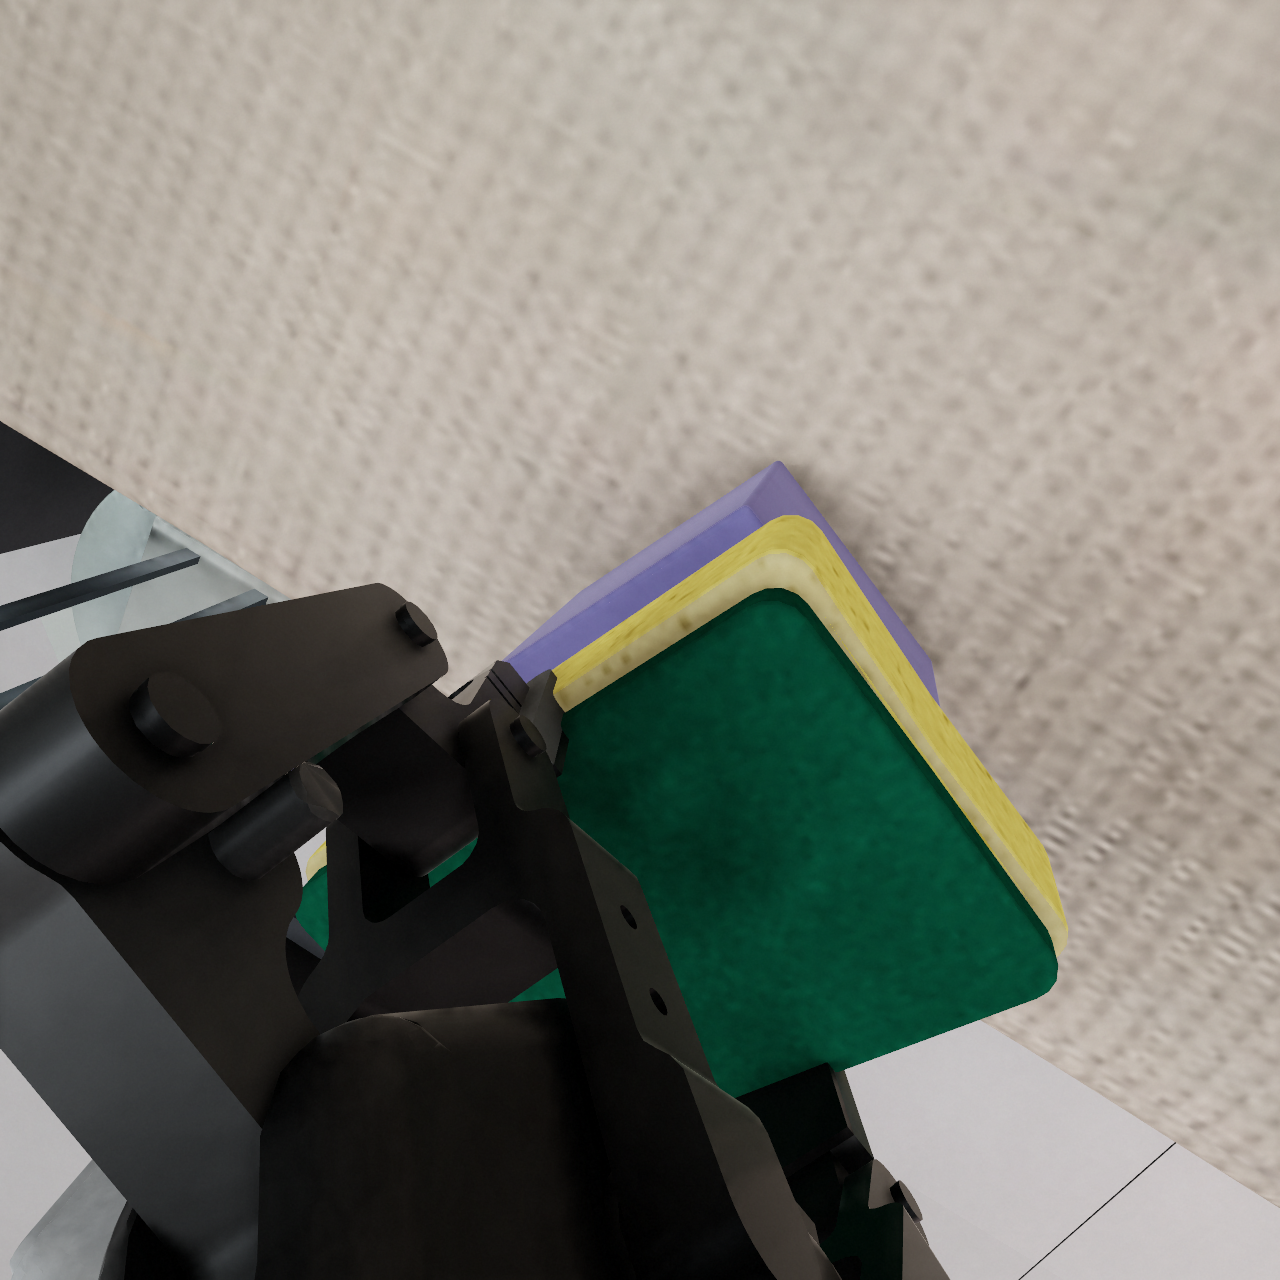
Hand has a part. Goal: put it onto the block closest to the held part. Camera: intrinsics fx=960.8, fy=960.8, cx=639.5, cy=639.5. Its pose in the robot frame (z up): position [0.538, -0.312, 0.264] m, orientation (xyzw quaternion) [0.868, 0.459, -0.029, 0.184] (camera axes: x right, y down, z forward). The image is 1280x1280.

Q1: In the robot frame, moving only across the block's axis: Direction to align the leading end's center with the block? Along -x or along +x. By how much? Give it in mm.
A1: 3.4 mm -x

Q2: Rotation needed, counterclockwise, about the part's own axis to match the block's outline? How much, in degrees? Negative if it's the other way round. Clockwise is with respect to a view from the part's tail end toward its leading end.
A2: -1

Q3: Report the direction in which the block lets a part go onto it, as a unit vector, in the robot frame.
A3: [0.00, 0.00, -1.00]

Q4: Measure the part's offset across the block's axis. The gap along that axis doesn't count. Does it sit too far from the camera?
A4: Yes.

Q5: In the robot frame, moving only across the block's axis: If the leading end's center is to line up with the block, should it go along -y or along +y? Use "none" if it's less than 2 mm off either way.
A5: +y

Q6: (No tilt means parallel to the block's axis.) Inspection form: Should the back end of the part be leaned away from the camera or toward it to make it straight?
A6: The back end should be leaned 4° toward the camera.

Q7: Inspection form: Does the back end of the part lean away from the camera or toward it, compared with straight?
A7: The back end leans 4° away from the camera.

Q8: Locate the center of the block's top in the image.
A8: (709, 727)

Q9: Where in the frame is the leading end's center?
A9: (674, 829)

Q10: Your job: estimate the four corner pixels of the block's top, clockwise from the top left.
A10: (480, 678), (757, 489), (956, 782), (667, 929)

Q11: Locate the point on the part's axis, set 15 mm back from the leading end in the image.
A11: (656, 879)

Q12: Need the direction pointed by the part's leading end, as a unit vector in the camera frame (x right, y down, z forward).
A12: [0.22, -0.37, 0.90]

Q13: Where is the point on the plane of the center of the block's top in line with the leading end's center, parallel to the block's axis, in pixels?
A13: (706, 746)
